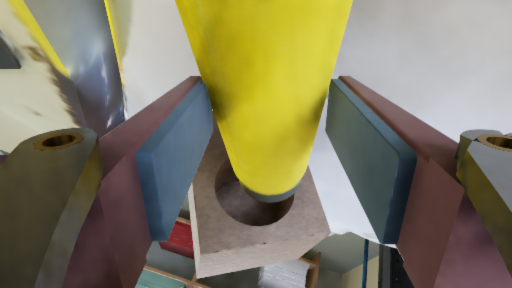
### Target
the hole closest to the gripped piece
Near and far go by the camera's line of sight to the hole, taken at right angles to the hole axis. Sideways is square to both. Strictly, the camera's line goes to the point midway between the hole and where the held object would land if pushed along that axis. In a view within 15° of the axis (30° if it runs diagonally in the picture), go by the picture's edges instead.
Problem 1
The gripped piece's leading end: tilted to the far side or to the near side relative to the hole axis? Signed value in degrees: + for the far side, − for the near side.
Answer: -1
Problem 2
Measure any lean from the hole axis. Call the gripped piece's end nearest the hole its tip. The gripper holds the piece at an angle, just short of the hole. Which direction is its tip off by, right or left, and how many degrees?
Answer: Right, 16 degrees
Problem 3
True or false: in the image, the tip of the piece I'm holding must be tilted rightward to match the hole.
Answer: False
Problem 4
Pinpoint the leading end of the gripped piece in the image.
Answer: (270, 175)
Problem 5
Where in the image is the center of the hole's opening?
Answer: (255, 186)
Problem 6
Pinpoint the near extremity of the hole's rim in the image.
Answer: (238, 221)
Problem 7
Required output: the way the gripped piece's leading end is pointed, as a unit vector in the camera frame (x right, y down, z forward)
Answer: [0.05, 0.65, 0.75]
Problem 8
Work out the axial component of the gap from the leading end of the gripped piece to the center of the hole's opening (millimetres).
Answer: 14.9
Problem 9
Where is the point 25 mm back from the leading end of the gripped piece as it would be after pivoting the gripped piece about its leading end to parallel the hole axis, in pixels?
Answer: (282, 149)
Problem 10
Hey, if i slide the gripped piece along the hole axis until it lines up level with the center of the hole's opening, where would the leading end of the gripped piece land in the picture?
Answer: (264, 187)
